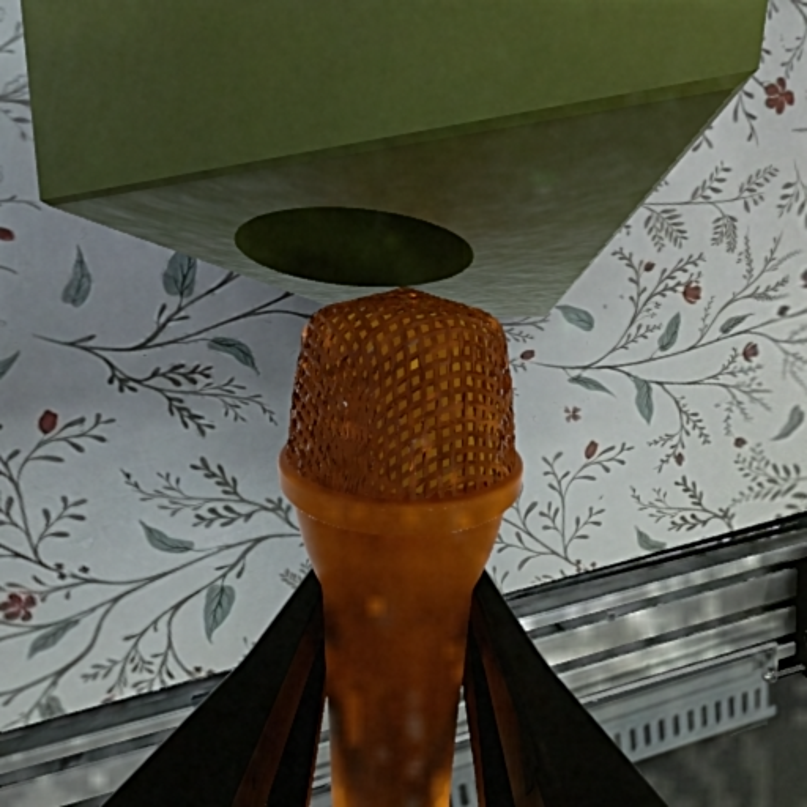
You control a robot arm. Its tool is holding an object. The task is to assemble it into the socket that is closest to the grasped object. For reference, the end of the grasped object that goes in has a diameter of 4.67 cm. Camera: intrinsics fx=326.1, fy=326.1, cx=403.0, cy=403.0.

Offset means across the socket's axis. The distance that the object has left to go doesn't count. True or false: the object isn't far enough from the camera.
True

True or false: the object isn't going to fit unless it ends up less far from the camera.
False

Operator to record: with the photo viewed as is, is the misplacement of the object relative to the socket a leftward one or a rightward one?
Rightward

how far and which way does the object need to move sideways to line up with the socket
9.7 mm left

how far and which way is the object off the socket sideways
9.7 mm right

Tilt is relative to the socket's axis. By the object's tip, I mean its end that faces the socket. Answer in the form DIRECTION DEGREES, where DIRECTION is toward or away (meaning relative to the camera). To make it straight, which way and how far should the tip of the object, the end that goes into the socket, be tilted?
away 6.2

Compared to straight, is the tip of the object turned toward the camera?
Yes
